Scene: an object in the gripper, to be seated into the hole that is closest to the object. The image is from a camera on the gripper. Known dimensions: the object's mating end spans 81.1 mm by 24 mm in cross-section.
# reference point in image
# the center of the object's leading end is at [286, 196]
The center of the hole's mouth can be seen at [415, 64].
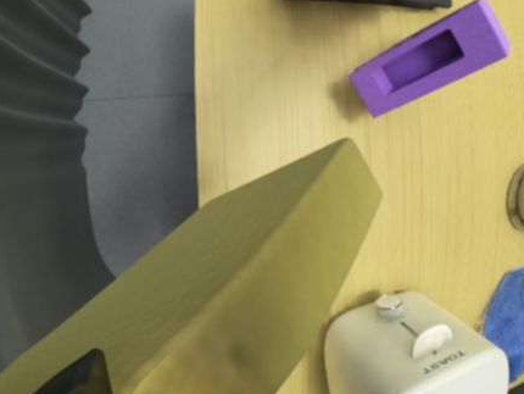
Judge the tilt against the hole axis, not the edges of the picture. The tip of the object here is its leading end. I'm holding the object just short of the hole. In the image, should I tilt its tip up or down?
Up

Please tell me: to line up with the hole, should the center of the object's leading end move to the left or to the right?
left

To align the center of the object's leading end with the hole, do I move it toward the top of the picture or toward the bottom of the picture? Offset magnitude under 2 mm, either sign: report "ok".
down

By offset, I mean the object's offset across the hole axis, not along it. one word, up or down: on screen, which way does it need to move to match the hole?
down

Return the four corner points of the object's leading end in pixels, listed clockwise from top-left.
[213, 198], [348, 133], [382, 191], [241, 238]

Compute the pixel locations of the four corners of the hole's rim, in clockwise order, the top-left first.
[370, 71], [449, 27], [465, 56], [384, 96]

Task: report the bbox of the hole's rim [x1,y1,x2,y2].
[370, 27, 465, 96]

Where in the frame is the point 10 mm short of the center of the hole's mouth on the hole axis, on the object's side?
[412, 67]

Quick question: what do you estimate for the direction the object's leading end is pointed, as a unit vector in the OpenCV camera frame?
[0.51, -0.40, 0.76]

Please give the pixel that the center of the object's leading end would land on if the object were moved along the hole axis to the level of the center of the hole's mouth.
[423, 61]
